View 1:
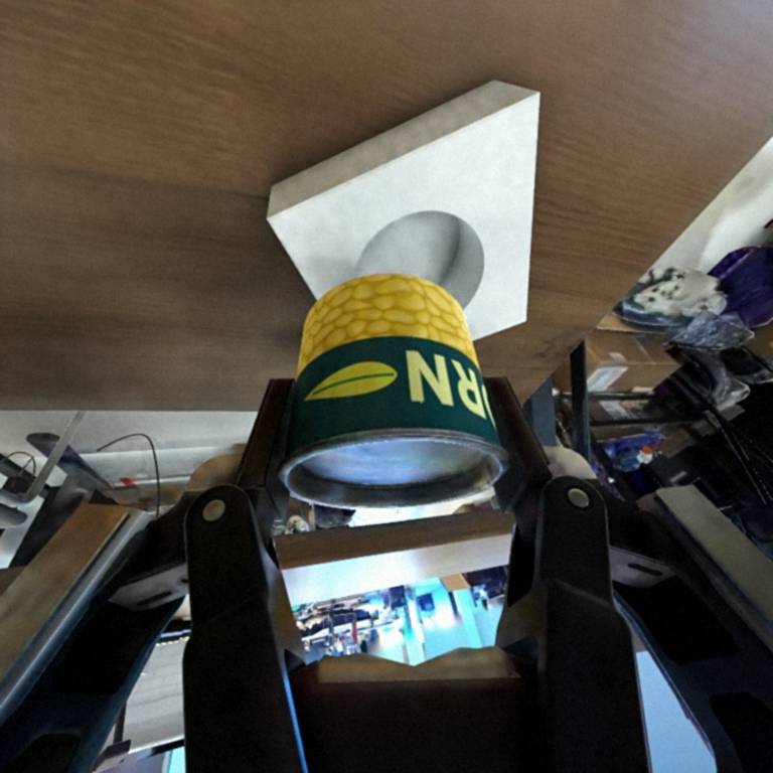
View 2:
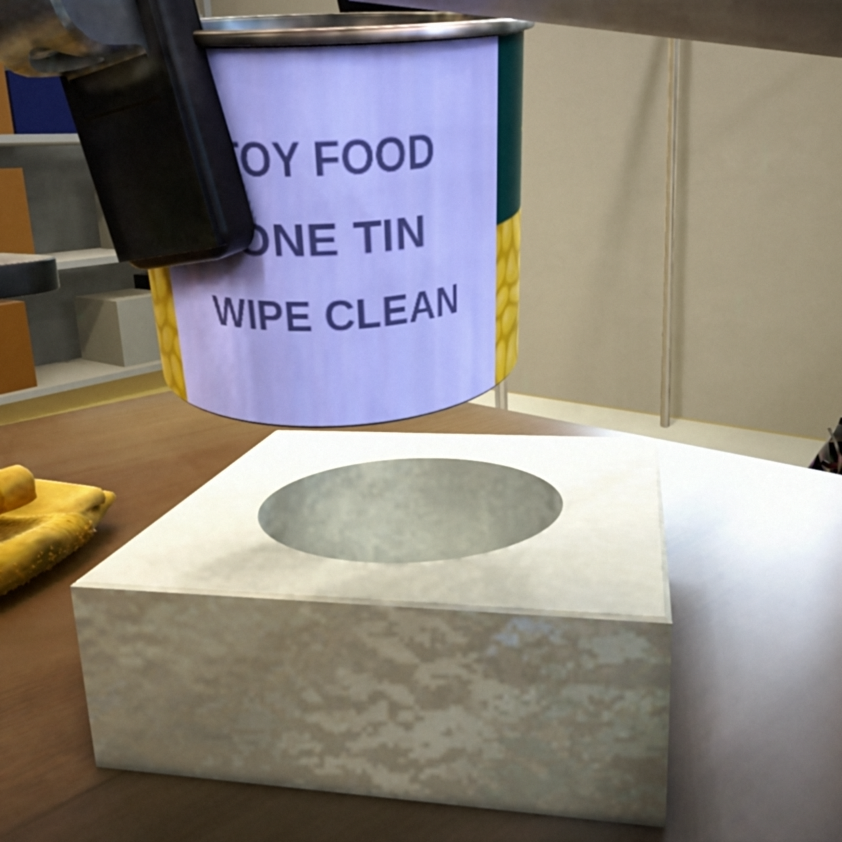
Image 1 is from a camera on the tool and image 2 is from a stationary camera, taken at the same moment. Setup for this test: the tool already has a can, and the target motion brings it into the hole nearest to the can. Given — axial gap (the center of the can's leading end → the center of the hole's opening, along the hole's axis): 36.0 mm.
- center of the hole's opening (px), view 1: (419, 283)
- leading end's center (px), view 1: (385, 341)
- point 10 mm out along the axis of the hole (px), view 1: (424, 295)
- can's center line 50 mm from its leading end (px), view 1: (392, 464)
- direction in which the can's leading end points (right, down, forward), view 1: [-0.04, -0.83, 0.56]
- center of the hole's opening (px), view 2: (410, 502)
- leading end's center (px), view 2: (342, 355)
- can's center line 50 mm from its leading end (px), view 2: (324, 60)
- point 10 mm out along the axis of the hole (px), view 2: (408, 457)
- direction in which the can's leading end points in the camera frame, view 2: [0.02, 0.91, 0.42]
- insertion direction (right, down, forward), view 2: [0.04, 0.97, 0.26]
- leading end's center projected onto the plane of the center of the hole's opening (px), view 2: (354, 541)
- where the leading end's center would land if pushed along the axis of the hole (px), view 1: (371, 291)
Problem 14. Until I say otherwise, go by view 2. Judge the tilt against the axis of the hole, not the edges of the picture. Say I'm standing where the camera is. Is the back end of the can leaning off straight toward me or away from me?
Toward
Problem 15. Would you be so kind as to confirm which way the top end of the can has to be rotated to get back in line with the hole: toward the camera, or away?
Away
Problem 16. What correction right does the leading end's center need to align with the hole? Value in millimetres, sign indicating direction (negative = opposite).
12
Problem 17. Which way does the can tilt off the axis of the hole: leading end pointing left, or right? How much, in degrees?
0 degrees
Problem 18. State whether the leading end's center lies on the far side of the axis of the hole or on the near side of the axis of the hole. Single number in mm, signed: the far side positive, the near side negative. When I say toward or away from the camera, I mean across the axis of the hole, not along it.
-20
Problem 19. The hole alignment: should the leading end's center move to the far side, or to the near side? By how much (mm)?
far side, 20 mm
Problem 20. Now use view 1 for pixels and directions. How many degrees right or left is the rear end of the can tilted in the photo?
10° left.
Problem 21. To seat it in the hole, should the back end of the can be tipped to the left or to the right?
right
